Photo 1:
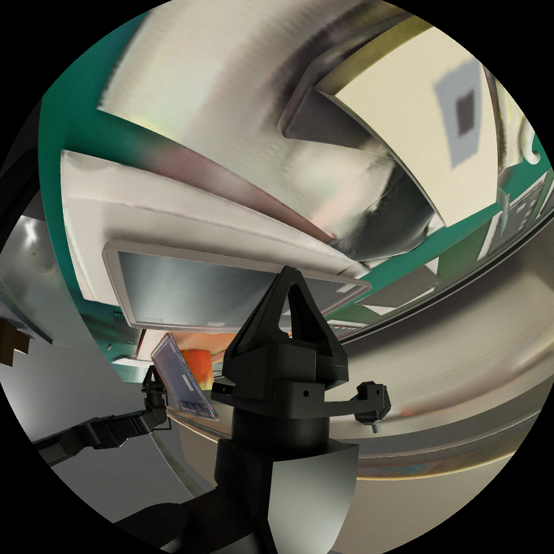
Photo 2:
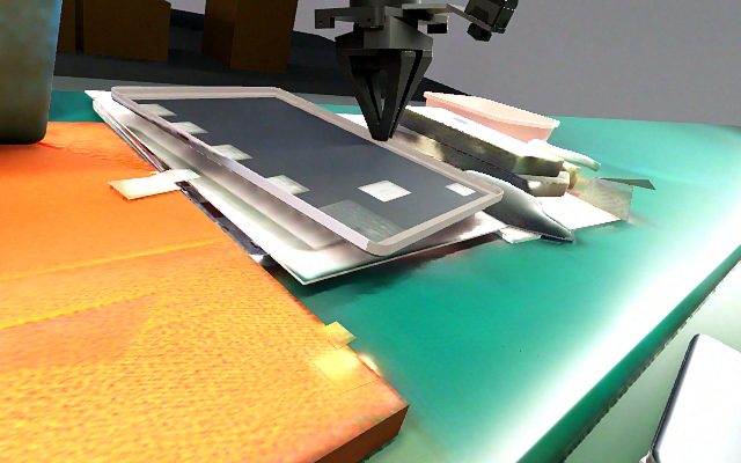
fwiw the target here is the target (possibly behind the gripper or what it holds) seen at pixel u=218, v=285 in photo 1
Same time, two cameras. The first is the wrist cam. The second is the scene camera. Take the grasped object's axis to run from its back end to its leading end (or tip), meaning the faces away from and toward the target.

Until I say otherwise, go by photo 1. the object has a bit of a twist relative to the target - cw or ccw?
ccw
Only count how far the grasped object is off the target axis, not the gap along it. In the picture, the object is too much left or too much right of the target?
Too much right
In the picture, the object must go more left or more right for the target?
More left
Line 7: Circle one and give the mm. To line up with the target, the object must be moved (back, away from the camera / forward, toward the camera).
Forward, toward the camera, 18.7 mm
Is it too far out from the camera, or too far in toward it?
Too far out from the camera, 18.7 mm.
